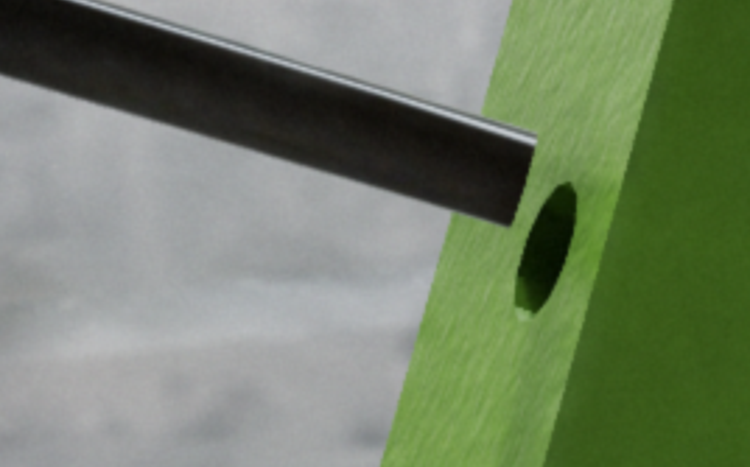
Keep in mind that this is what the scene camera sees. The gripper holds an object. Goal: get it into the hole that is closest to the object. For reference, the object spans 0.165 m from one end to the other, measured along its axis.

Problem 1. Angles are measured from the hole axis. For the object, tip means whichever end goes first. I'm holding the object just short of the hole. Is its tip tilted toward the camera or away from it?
Toward the camera.

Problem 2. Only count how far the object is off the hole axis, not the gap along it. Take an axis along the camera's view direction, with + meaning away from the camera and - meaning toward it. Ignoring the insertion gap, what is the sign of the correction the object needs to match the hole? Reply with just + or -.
+

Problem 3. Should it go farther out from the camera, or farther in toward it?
Farther out from the camera, 1.3 mm.

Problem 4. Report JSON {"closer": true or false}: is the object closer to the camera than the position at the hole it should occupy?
{"closer": true}

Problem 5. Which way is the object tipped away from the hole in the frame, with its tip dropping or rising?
rising

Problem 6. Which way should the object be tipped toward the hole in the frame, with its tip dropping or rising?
dropping

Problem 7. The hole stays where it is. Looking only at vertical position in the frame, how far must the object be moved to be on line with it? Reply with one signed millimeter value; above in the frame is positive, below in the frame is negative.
-4.1 mm
